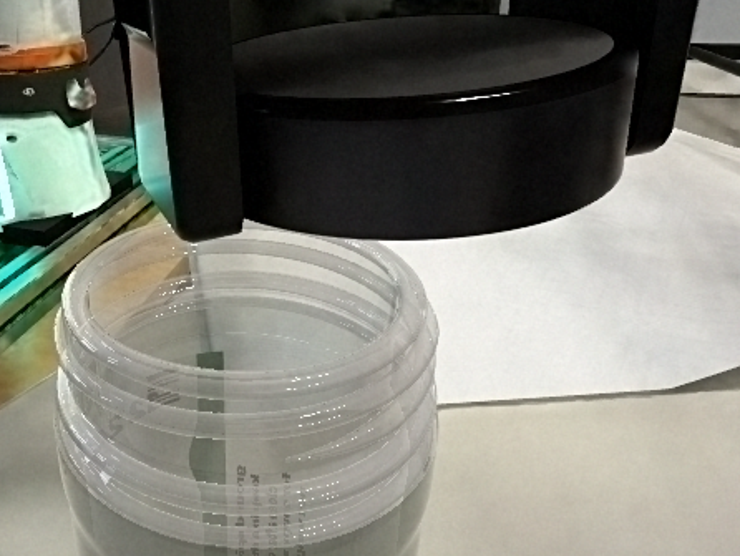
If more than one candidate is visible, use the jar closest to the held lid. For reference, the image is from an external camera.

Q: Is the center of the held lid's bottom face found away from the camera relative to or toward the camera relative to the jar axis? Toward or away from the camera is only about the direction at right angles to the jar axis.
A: away

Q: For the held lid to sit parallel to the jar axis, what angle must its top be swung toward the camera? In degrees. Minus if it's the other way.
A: -3

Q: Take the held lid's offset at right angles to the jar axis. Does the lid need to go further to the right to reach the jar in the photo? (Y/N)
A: N

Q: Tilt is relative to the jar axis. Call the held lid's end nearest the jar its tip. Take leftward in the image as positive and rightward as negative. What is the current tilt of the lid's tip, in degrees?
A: -4°

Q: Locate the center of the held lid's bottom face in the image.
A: (384, 151)

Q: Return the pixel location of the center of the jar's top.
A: (239, 274)

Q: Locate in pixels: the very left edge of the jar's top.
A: (71, 264)

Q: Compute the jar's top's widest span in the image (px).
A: 368

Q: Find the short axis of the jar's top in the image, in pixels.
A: 177

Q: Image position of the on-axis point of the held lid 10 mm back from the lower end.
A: (384, 73)

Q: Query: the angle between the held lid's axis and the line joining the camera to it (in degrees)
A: 70

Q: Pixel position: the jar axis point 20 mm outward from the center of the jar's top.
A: (237, 111)

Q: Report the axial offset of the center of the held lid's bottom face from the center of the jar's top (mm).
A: 12.0

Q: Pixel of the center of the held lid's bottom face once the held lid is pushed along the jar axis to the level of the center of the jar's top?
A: (378, 237)

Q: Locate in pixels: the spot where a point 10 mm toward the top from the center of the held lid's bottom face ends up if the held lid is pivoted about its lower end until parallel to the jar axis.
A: (390, 72)
